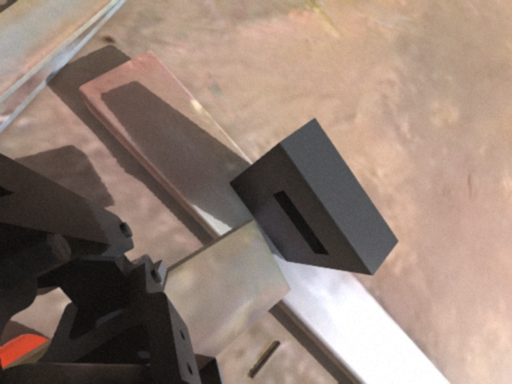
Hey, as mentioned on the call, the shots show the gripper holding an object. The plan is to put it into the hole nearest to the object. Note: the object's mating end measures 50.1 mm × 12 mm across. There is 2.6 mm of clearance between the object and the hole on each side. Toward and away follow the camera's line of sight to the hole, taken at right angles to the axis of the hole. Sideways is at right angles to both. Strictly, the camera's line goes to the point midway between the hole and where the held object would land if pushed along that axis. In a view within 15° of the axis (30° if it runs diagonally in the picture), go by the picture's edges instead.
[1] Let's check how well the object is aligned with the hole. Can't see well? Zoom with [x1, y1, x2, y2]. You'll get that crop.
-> [160, 154, 390, 384]
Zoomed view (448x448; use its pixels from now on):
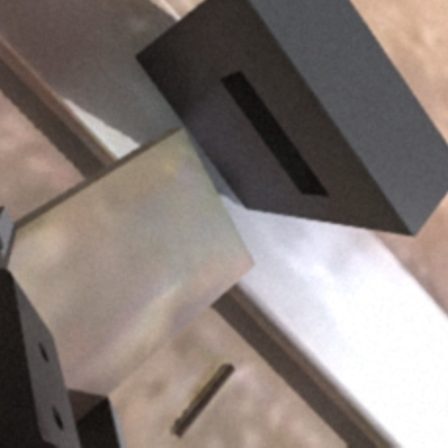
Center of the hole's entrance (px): (272, 135)
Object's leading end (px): (211, 195)
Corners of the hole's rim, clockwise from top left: (219, 78), (240, 70), (330, 196), (301, 194)
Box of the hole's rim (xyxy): [219, 70, 330, 196]
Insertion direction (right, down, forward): [0.72, -0.56, 0.41]
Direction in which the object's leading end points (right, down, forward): [0.77, -0.43, 0.47]
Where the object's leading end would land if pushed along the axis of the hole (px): (279, 130)
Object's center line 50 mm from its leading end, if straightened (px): (86, 314)
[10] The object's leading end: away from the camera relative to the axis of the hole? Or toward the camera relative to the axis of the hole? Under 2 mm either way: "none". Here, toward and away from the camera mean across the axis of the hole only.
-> Toward
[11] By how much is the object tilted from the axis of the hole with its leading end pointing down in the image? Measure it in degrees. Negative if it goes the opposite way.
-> +6
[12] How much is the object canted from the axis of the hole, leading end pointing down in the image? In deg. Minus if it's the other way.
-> +6
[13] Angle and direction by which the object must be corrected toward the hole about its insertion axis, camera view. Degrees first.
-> 3° counterclockwise
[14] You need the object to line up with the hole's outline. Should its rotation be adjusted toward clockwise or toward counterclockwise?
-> It should be adjusted toward counterclockwise.
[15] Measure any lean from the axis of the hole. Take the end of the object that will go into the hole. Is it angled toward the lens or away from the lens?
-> Away from the lens
